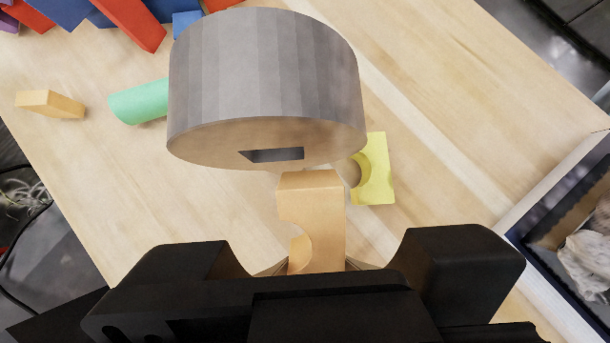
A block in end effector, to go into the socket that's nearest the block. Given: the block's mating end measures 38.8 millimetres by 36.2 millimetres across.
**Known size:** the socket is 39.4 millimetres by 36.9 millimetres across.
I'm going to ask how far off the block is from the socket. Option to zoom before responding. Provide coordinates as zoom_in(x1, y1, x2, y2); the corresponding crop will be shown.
zoom_in(170, 13, 500, 343)
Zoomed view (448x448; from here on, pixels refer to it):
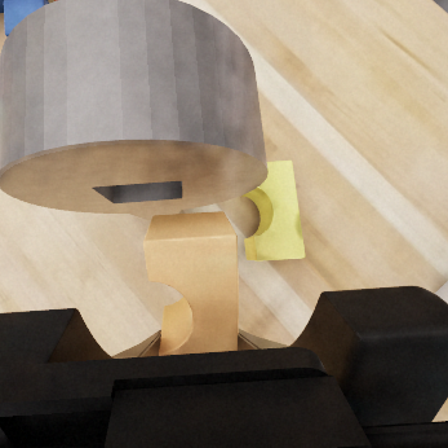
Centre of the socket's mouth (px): (143, 193)
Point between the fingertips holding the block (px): (194, 334)
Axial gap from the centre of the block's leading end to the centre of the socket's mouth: 17.1 mm
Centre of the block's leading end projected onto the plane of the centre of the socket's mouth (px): (186, 186)
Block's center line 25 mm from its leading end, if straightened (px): (193, 278)

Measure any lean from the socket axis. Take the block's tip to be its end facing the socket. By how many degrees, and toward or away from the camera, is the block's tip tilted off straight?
27 degrees, toward the camera.

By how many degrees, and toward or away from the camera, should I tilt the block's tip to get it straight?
27 degrees, away from the camera.

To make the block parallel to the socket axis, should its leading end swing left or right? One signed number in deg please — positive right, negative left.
2

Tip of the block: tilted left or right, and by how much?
Left by 2°

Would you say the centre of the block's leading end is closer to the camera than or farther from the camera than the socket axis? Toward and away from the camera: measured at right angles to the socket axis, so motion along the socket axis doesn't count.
Closer

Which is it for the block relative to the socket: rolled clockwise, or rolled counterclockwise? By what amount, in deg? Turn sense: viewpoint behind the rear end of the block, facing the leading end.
2° counterclockwise

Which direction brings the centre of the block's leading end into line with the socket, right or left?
Left
